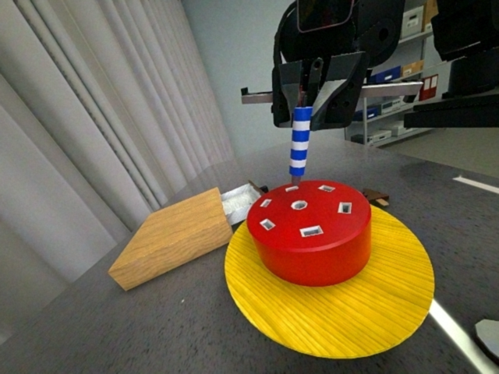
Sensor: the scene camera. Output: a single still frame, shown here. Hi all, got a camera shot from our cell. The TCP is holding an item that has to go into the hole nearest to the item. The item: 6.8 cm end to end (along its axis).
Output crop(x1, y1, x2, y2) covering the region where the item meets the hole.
crop(240, 130, 340, 230)
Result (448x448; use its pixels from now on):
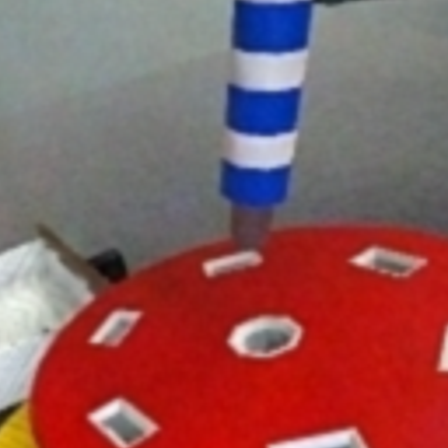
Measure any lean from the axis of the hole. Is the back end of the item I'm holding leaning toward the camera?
Yes.
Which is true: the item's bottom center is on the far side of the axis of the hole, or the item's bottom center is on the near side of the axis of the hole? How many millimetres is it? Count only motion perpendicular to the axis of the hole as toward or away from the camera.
2.6 mm to the far side
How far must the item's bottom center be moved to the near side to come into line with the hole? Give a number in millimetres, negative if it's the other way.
2.6
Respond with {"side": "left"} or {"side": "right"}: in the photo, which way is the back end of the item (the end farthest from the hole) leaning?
{"side": "right"}
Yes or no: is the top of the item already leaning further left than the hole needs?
no
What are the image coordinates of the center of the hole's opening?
(264, 335)
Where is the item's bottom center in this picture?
(248, 245)
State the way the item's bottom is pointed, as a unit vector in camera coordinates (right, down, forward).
[0.06, 0.86, 0.50]
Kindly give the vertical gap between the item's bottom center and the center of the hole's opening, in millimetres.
19.9
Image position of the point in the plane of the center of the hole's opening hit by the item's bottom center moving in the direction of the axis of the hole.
(266, 328)
